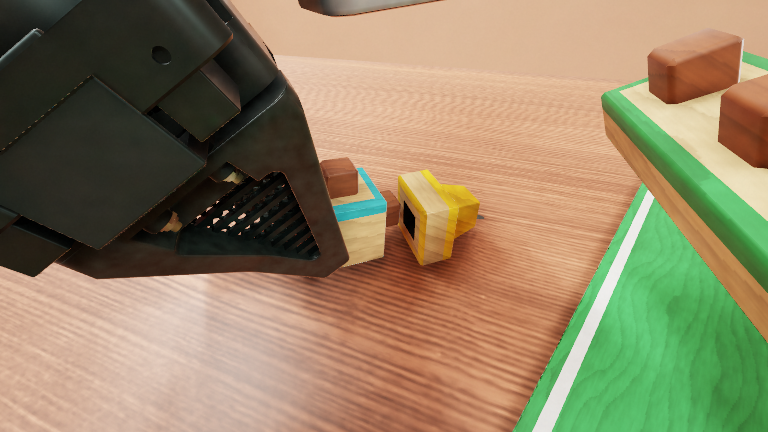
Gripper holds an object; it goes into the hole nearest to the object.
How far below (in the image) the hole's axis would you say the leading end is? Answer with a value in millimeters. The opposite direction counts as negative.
-7.5
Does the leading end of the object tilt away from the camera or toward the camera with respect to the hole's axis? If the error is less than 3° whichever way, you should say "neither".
Away
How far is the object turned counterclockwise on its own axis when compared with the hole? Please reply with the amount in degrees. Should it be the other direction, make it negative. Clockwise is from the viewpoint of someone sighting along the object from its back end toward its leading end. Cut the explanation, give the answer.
0.6
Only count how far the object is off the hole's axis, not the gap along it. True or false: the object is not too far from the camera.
False
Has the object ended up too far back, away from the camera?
Yes
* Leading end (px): [395, 206]
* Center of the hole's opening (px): [408, 220]
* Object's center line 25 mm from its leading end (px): [345, 216]
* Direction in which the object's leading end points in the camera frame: [0.93, -0.19, 0.32]
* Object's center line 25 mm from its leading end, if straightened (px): [344, 218]
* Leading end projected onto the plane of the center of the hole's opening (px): [401, 205]
